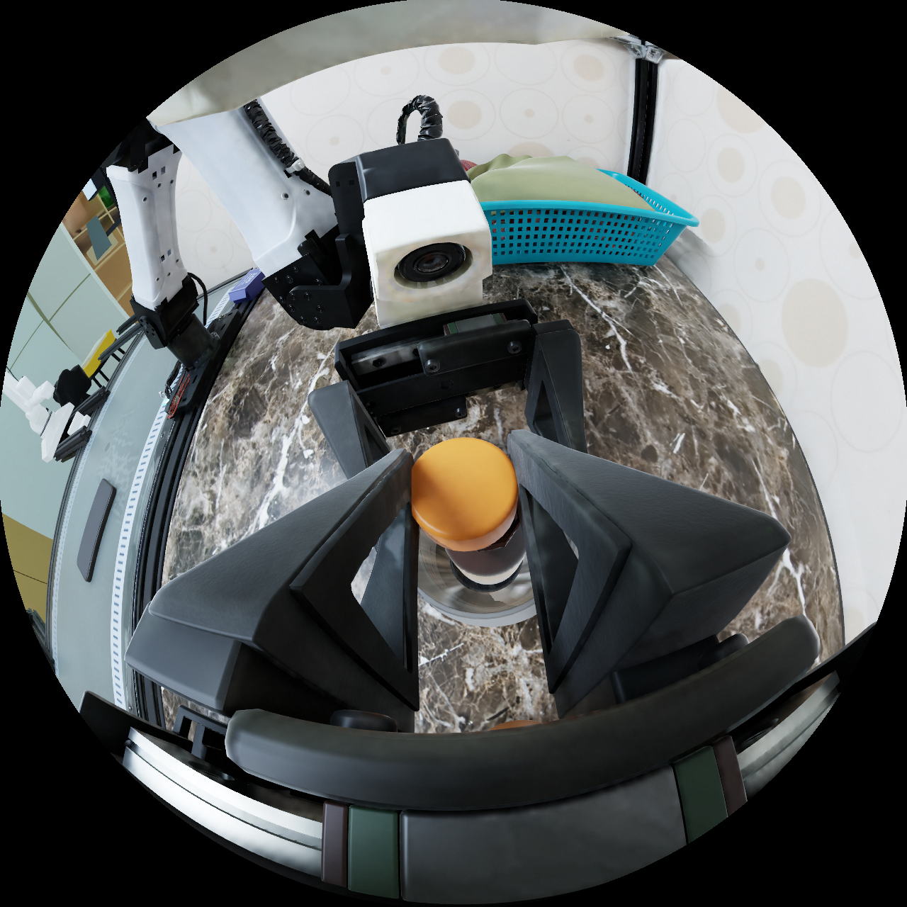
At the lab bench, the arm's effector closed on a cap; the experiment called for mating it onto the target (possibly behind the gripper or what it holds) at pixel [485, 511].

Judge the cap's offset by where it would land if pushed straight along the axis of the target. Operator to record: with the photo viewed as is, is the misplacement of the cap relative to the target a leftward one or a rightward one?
Leftward

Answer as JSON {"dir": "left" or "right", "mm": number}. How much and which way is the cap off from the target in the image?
{"dir": "left", "mm": 6}

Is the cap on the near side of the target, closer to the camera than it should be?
Yes

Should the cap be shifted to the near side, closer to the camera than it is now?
No

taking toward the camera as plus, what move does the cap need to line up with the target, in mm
-1 mm

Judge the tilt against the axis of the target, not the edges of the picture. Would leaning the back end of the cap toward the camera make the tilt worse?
No

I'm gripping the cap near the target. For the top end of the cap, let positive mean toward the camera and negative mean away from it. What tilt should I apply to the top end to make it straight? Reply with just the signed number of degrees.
4
